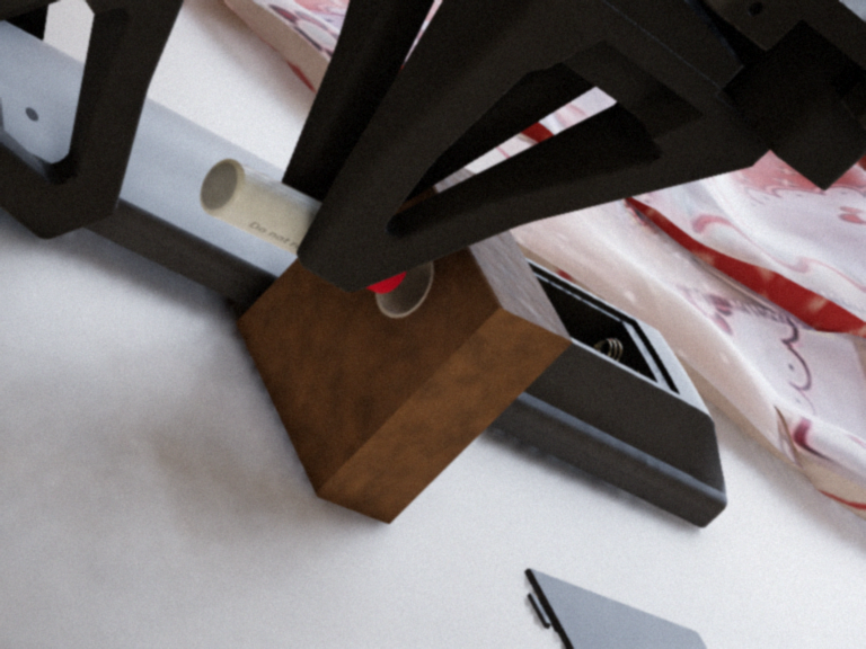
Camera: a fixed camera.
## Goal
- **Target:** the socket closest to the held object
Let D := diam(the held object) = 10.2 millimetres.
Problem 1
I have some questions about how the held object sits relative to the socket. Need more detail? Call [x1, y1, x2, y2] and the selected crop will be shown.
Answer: [210, 160, 460, 410]
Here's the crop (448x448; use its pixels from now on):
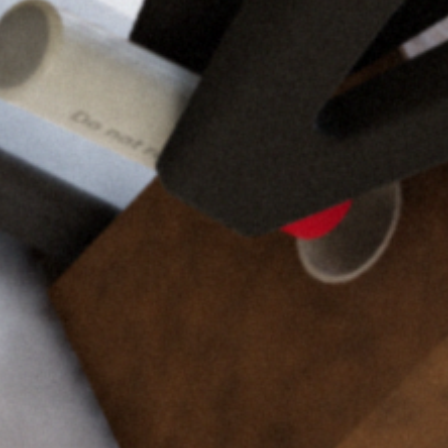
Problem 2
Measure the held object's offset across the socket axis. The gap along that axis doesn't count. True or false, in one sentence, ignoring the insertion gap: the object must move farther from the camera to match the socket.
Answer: True, it must move farther from the camera.
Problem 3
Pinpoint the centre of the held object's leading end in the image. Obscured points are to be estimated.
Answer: (329, 195)
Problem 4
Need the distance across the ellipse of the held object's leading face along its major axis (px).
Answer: 100
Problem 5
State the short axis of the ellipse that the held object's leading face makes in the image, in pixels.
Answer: 68
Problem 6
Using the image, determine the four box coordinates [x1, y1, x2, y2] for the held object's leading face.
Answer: [291, 148, 366, 242]
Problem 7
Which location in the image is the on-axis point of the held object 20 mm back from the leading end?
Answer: (192, 130)
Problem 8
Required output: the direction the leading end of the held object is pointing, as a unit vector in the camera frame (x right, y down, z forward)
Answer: [0.65, 0.30, 0.69]
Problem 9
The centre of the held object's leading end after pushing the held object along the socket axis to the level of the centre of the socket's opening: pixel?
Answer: (360, 210)
